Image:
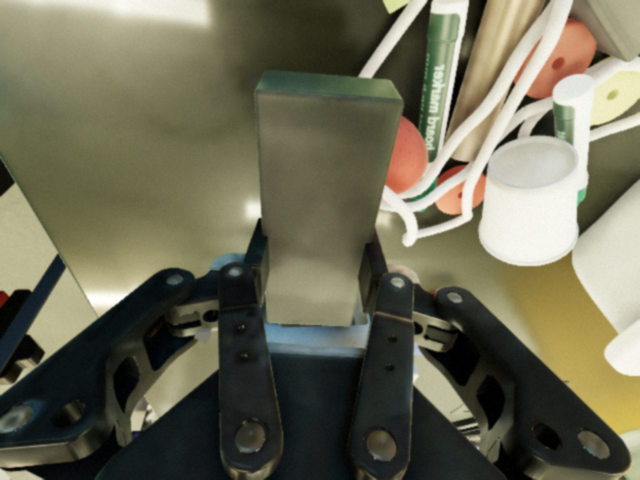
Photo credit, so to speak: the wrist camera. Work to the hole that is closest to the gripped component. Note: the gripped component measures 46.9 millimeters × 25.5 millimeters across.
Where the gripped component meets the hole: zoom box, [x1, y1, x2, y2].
[150, 20, 490, 360]
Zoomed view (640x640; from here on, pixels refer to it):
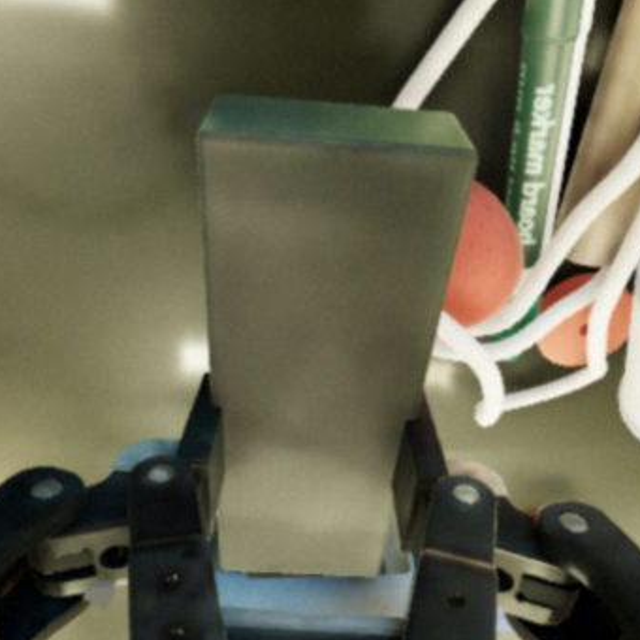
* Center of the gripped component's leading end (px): [300, 540]
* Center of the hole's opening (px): [325, 535]
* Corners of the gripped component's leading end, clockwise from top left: [229, 505], [373, 512], [379, 579], [219, 571]
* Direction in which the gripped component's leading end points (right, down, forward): [-0.08, 0.76, 0.65]
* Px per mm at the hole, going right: 3.2
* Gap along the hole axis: 1.3 mm
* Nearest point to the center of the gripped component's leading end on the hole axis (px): [326, 533]
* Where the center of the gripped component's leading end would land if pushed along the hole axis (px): [300, 542]
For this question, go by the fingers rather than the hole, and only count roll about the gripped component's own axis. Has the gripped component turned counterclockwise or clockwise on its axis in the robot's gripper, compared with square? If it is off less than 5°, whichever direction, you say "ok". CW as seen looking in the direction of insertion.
ok
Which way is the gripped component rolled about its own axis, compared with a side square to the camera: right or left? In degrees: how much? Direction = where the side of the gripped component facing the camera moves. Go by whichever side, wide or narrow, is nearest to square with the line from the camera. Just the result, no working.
Right, 3°
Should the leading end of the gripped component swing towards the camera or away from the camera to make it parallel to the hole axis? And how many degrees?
Away, 4°
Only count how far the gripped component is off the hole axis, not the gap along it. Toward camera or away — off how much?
3.7 mm toward the camera.
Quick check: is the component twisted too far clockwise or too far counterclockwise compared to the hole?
clockwise
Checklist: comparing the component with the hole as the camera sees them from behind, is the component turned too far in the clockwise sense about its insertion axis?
Yes
